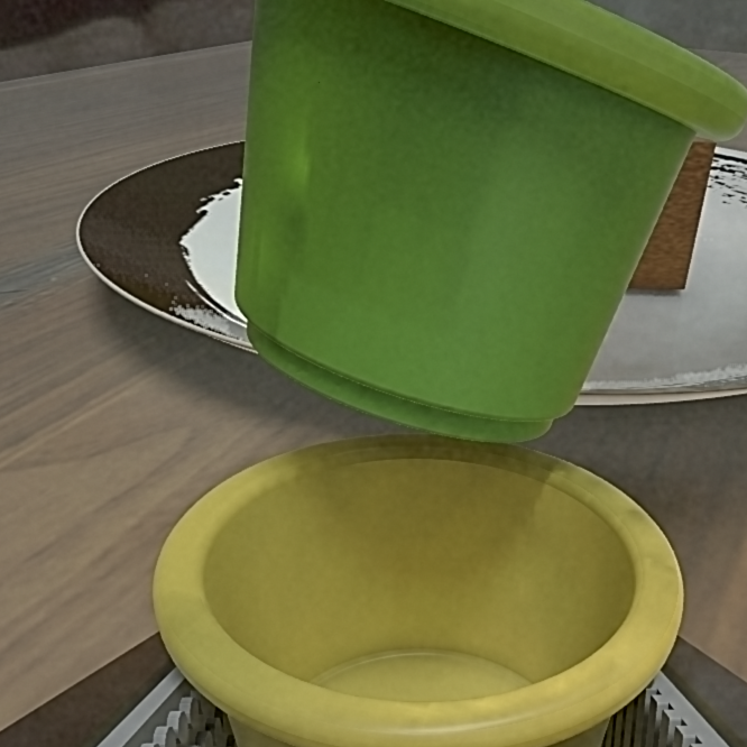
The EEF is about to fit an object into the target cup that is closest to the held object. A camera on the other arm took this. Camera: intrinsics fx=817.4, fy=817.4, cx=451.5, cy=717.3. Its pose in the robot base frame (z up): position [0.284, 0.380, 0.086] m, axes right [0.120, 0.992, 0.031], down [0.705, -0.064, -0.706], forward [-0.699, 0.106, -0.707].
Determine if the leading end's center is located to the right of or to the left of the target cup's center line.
Left
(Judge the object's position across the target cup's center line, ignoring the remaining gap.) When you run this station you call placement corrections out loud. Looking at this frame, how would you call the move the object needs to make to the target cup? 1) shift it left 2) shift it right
2
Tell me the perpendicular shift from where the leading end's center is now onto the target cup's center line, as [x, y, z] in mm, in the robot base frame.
[22.7, 0.0, 0.0]
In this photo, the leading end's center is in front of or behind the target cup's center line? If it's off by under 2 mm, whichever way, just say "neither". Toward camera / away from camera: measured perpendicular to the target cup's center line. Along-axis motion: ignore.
Behind
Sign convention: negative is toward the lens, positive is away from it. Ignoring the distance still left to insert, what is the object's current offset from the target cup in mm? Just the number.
23
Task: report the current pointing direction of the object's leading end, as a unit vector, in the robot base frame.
[0.09, -0.27, -0.96]
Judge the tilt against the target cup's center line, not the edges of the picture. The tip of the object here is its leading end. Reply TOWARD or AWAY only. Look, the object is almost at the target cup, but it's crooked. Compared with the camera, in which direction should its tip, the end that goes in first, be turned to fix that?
AWAY
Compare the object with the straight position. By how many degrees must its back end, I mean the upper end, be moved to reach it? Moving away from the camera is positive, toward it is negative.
-7°
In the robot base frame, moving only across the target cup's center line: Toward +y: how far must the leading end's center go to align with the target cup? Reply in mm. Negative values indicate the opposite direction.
0
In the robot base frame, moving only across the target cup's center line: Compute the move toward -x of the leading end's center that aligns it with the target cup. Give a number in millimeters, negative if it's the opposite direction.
-23
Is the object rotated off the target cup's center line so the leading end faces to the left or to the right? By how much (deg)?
Left, 15°
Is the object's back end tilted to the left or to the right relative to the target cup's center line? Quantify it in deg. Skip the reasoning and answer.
Right, 15°
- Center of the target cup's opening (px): (421, 547)
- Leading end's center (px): (404, 374)
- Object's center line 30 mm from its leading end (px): (485, 57)
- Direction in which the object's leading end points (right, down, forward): [-0.29, 0.76, 0.58]
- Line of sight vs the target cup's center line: 57°
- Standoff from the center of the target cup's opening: 9 mm
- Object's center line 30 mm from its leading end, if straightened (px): (400, 41)
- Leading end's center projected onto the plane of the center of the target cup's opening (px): (405, 445)
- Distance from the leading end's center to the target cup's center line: 23 mm
